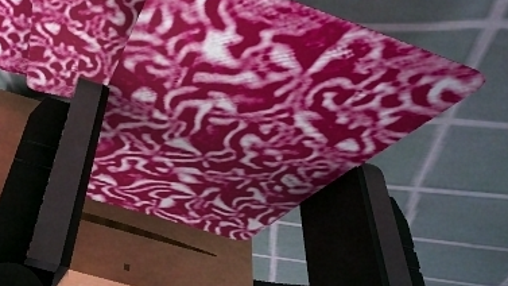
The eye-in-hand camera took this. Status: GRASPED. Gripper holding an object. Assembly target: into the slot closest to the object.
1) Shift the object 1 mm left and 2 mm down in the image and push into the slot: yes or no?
No. That move goes the wrong way. Move the object 1 mm left and 2 mm up in the image. Then slide it straight in.
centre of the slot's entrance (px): [132, 229]
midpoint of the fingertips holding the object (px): [214, 151]
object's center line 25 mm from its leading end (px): [186, 181]
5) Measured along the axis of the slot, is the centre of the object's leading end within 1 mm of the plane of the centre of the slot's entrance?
no
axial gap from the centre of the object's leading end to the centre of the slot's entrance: 17 mm
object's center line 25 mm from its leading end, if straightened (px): [187, 181]
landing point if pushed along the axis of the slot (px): [136, 235]
